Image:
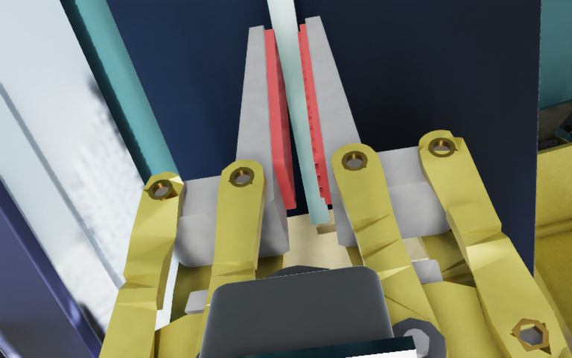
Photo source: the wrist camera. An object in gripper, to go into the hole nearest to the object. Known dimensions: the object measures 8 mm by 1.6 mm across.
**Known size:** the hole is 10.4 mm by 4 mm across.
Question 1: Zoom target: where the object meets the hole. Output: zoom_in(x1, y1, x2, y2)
zoom_in(270, 180, 370, 280)
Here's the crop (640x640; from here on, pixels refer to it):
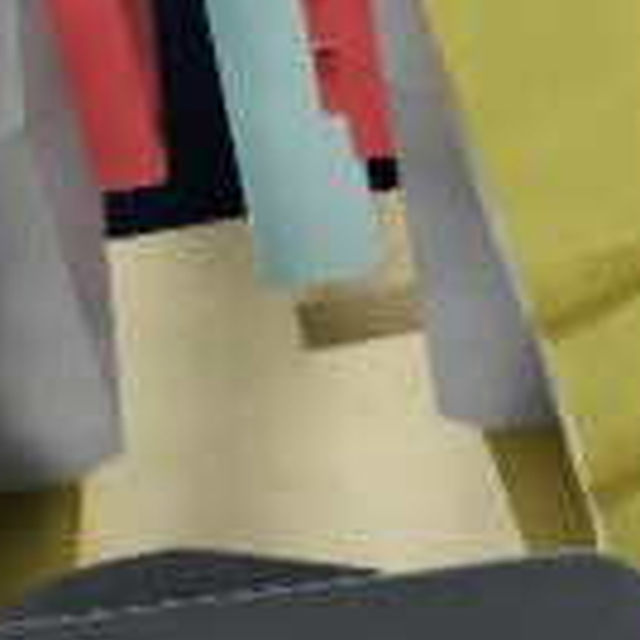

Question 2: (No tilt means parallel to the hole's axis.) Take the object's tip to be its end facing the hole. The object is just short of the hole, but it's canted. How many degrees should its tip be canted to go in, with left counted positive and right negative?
-6°

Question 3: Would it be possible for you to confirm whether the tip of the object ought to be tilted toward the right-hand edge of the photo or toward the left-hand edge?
It ought to be tilted toward the right-hand edge.

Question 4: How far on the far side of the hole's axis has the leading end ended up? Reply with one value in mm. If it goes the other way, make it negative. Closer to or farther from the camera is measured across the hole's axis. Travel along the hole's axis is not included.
-3

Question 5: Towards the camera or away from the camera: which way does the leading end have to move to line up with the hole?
Away

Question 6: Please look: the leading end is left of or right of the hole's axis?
Left

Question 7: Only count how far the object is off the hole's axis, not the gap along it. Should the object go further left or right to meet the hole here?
right

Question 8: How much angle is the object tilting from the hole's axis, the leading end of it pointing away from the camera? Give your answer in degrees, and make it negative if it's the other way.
-11

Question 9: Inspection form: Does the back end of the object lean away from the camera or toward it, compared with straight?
The back end leans 11° away from the camera.

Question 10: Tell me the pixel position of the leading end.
(322, 275)

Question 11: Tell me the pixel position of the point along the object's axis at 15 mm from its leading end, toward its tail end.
(292, 109)

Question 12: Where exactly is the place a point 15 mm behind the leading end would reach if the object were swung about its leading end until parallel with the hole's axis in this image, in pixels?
(280, 148)

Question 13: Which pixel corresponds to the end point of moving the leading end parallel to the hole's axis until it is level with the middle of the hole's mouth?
(350, 360)

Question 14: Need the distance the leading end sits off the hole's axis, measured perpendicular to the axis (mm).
4 mm
